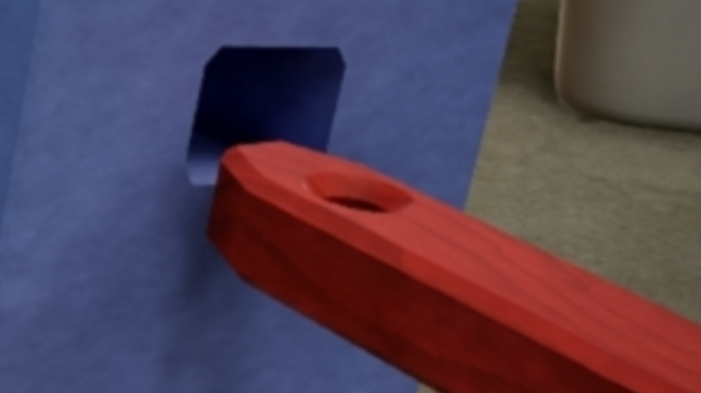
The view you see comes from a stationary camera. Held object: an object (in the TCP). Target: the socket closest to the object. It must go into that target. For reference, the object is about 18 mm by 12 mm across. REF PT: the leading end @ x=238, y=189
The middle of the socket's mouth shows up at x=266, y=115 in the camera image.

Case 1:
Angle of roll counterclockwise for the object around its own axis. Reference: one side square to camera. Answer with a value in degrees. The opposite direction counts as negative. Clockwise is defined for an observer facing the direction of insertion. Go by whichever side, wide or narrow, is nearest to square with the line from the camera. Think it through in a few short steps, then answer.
Across its leading end, its midline runs from x=228, y=237 to x=248, y=139
Square to the camera, that would run from x=213, y=235 to x=263, y=142
So it's rolled about 25° counterclockwise
Answer: 25

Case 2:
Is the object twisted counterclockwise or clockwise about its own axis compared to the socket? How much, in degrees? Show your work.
Across its leading end, its midline runs from x=228, y=237 to x=248, y=139
Matched to the socket, that would run from x=226, y=237 to x=251, y=139
So it's rolled about 3° counterclockwise
Answer: 3° counterclockwise

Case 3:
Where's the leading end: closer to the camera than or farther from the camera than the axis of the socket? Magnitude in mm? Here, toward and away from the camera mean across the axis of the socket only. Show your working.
Leading end at x=238, y=189, socket at x=266, y=115
Gap along the axis ≈ 3.3 mm
Pushed straight in, it lands at x=219, y=180
Its miss has a component of 16.2 px closer to the camera
Scale that way ≈ 6.04 px/mm
Offset = 16.2 / 6.04 = 2.7 mm
Answer: 2.7 mm closer

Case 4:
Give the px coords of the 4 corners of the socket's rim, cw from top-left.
x=208, y=45, x=349, y=47, x=319, y=180, x=180, y=186

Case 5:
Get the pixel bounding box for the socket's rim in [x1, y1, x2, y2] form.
[180, 45, 349, 186]

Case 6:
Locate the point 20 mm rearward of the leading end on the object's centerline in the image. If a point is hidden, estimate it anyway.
x=366, y=255

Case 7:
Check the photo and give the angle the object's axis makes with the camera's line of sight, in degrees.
49

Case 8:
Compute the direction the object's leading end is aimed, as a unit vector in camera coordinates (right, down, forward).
[-0.54, -0.40, 0.74]

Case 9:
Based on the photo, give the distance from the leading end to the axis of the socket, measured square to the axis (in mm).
9.2
